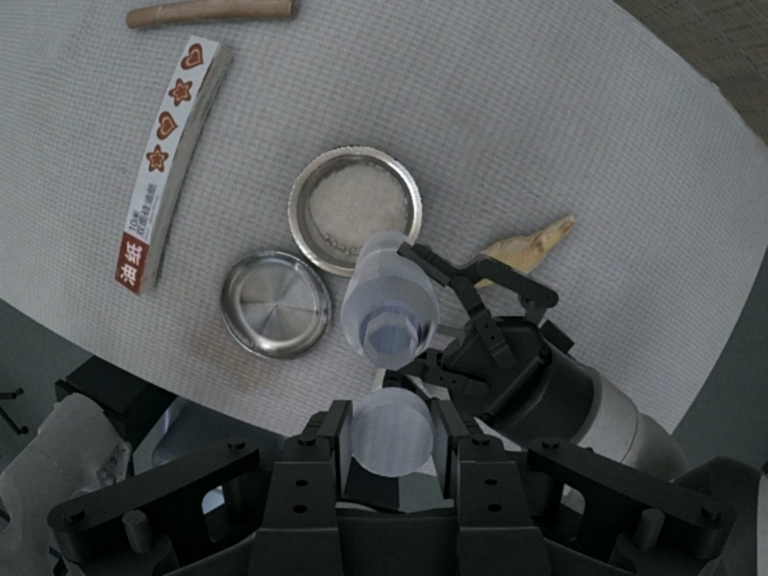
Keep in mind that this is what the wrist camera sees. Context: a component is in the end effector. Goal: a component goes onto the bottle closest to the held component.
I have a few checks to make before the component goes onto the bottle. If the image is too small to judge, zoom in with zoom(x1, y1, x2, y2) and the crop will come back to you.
zoom(250, 280, 490, 520)
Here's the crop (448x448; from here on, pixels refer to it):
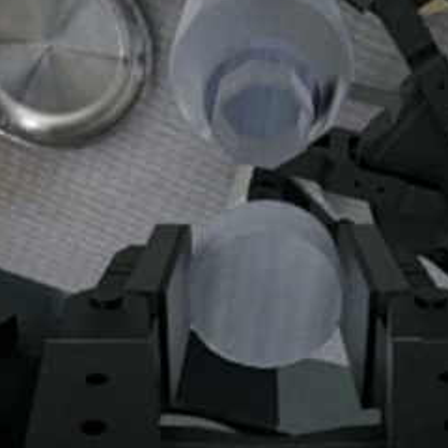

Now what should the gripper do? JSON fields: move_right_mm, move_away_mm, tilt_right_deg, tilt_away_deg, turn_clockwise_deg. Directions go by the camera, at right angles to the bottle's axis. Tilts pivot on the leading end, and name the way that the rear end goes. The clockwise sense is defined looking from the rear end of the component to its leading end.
{"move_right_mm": 0.4, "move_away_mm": -15.3, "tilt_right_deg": 0, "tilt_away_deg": 17, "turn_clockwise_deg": 0}

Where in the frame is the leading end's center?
[265, 269]

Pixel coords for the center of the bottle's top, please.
[262, 125]

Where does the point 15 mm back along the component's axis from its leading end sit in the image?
[265, 297]

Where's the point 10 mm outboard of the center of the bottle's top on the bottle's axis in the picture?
[263, 144]

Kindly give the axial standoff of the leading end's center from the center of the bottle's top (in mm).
38 mm

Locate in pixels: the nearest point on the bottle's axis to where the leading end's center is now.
[265, 211]

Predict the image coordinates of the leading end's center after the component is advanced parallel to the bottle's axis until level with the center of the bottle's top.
[262, 177]

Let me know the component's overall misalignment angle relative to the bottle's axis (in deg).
17 deg
